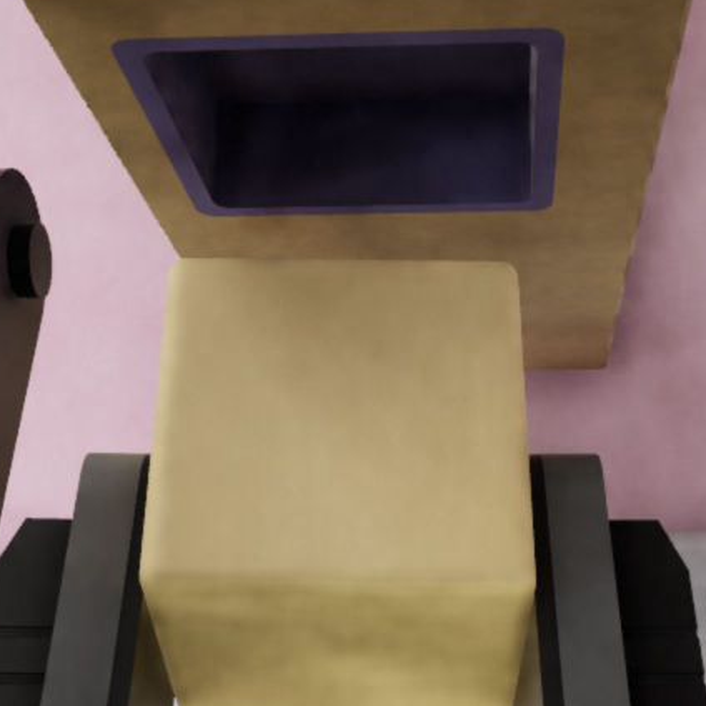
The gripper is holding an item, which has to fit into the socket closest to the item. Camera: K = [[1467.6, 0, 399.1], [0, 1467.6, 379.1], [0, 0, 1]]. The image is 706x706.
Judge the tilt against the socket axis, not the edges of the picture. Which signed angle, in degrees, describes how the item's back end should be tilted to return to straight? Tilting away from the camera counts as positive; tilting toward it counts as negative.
+18.3°
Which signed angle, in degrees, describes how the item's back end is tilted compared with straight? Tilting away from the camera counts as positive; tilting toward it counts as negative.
-18.3°
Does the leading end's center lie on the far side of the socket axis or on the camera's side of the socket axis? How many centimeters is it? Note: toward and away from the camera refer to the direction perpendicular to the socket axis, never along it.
1.6 cm to the far side
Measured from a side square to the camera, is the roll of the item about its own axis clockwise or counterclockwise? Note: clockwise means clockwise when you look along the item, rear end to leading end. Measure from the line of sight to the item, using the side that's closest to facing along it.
counterclockwise
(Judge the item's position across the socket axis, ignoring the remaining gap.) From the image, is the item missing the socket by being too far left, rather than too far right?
Yes
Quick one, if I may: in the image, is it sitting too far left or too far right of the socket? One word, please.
left
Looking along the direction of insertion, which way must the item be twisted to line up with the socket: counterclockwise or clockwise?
counterclockwise
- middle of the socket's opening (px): (357, 135)
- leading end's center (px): (347, 355)
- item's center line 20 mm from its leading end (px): (343, 535)
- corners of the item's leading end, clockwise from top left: (168, 250), (519, 252), (495, 441), (204, 440)
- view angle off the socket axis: 64.9°
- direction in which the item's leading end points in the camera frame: [0.00, -0.83, 0.56]
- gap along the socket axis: 1.6 cm
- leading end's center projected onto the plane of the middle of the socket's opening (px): (349, 201)
